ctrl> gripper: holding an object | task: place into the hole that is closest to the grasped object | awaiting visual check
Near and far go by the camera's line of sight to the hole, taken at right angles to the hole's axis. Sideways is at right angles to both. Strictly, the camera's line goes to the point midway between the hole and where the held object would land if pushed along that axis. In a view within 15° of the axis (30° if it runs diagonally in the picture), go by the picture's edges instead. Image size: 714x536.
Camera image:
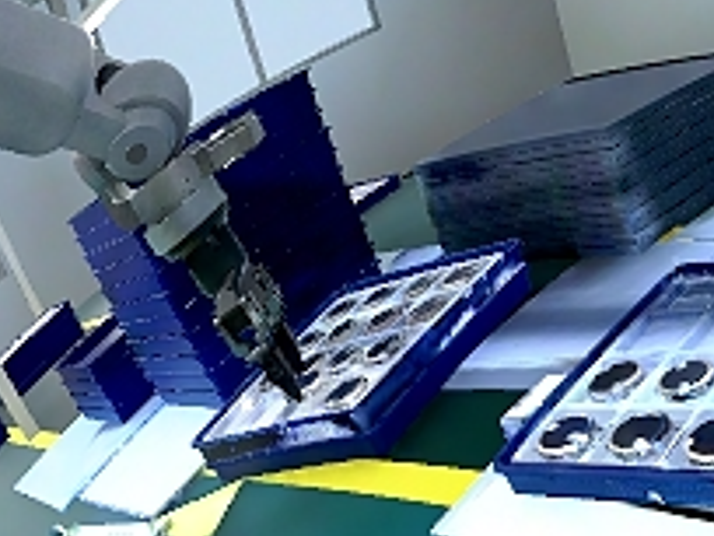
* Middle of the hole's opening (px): [306, 400]
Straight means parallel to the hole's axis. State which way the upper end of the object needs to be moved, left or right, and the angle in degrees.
Left, 8 degrees
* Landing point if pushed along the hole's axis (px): [308, 394]
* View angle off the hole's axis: 72°
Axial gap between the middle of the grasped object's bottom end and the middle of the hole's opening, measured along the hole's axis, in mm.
Hard to tell at this size: probably 0 to 55 mm. A closer look would settle it.
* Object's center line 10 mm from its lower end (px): [303, 383]
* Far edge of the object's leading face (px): [302, 384]
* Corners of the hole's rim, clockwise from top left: [306, 384], [342, 376], [305, 417], [270, 424]
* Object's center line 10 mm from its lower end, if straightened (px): [301, 383]
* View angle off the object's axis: 67°
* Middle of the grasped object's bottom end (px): [306, 392]
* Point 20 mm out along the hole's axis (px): [296, 382]
